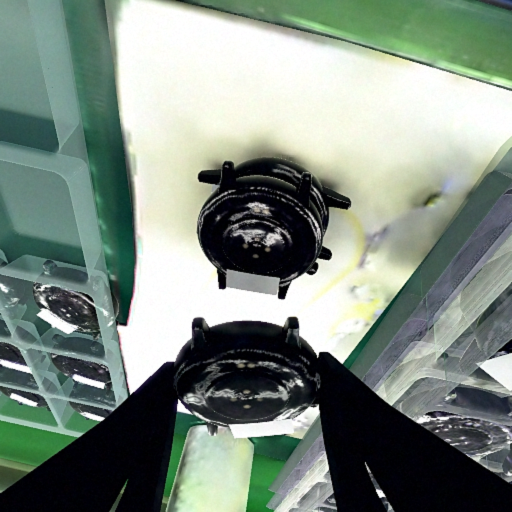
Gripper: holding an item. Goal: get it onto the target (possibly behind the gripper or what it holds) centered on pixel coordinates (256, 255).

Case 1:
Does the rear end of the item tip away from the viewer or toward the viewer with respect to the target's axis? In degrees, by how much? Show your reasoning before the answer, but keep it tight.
Leading end at x=247, y=364
10 mm back along its center line: x=247, y=393
If it were straight, that would be at x=242, y=394
The difference has a component of 1.6 px toward the viewer
At about 1.66 px/mm, that's 1.6 / 1.66 = 1.0 mm
Its rear end leans asin(1.0 / 10) = 6° that way, so its leading end points away from the viewer
So: 6° toward
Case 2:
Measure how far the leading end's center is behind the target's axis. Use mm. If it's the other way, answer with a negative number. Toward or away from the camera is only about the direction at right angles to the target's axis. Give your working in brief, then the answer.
Leading end at x=247, y=364, target at x=256, y=255
Gap along the axis ≈ 30.8 mm
Pushed straight on, it lands at x=259, y=294
Its miss has a component of 37.6 px away from the viewer
Scale that way ≈ 1.94 px/mm
Offset = 37.6 / 1.94 = 19.4 mm
So: 19.4
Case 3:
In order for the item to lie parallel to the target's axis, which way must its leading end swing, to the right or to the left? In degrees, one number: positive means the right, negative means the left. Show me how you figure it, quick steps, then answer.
Leading end at x=247, y=364
10 mm back along its center line: x=247, y=393
If it were straight, that would be at x=242, y=394
The difference has a component of 4.6 px to the right
At about 3.37 px/mm, that's 4.6 / 3.37 = 1.4 mm
Its rear end leans asin(1.4 / 10) = 8° that way, so its leading end points to the left
So: 8
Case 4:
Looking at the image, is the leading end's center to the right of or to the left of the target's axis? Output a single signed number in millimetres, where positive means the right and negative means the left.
4.1
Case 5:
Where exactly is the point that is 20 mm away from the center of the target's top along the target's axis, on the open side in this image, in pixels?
x=247, y=297
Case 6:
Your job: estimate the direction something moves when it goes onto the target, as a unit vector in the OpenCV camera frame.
[0.14, -0.64, 0.76]
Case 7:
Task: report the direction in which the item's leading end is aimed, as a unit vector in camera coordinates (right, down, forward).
[-0.01, -0.59, 0.81]
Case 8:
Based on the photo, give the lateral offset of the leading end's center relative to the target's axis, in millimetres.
19.8
